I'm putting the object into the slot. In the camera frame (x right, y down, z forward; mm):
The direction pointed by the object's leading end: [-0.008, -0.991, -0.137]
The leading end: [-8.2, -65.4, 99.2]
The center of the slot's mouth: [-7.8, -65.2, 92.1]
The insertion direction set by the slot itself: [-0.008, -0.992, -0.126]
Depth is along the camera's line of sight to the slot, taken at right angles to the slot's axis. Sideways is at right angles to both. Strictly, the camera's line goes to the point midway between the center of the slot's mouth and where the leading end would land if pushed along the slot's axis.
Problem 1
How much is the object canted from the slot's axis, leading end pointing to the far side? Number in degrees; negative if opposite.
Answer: -1
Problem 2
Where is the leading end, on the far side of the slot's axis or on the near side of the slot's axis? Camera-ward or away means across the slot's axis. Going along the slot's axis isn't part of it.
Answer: far side
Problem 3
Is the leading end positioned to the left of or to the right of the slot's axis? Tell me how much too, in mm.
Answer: 0.1 mm right
